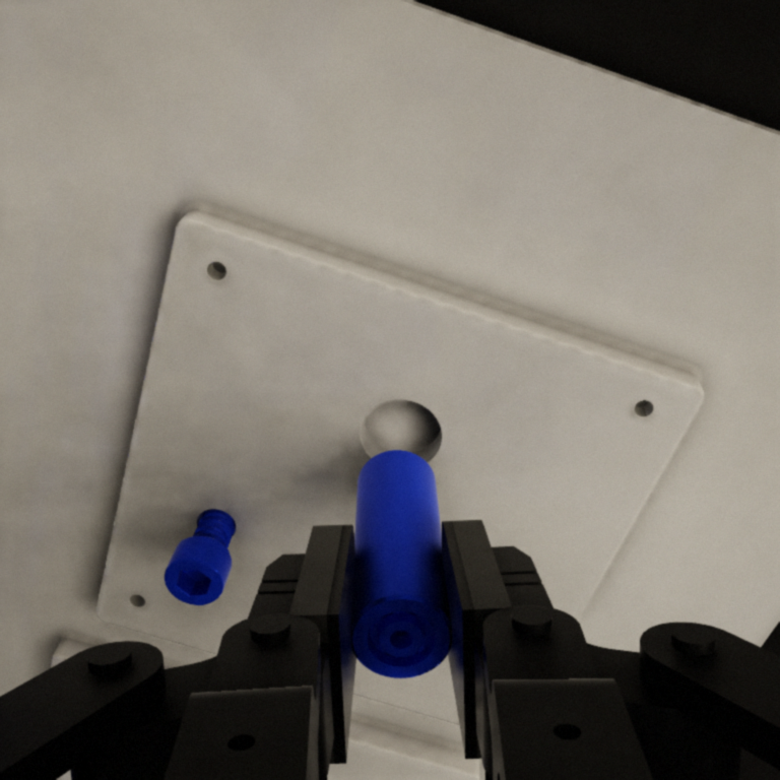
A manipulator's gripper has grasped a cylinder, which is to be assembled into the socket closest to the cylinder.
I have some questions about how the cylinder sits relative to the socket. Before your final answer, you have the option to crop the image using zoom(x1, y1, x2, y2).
zoom(170, 300, 650, 780)
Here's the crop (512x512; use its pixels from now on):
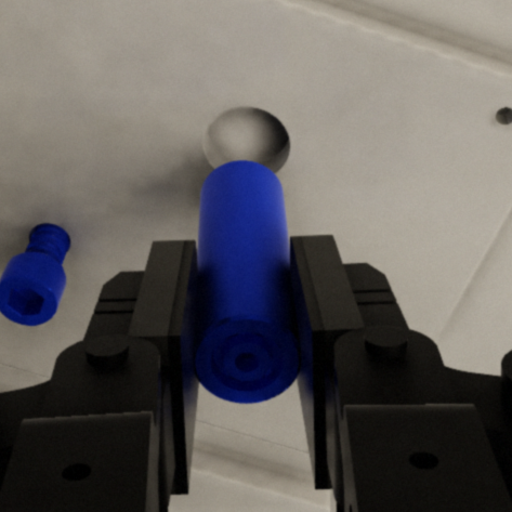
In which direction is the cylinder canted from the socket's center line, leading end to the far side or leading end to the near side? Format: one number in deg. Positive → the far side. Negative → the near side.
+5
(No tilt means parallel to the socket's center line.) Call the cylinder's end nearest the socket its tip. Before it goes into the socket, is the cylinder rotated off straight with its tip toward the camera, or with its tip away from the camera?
It's rotated with its tip away from the camera.
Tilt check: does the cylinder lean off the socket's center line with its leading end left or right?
Left
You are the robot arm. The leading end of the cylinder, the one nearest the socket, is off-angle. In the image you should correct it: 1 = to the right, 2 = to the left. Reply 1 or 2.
1
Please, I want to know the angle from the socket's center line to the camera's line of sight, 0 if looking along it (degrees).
31
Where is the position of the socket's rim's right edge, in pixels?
[289, 150]
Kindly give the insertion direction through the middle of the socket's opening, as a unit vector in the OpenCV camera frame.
[0.08, -0.47, 0.88]
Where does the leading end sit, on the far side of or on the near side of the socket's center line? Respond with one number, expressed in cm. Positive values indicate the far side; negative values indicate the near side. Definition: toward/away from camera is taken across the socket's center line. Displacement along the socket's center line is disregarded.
+0.54
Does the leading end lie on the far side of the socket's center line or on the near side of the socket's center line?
Far side
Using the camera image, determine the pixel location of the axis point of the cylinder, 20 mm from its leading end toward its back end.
[243, 252]
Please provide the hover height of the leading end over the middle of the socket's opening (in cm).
1.01
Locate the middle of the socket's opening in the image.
[246, 145]
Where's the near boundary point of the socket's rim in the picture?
[251, 107]
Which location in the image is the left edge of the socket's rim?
[203, 139]
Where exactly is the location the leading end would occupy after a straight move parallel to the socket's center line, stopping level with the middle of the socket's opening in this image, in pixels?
[245, 168]
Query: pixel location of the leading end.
[241, 196]
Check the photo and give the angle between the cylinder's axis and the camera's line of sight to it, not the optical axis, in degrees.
29
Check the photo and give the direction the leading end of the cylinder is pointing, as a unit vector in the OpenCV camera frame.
[-0.01, -0.39, 0.92]
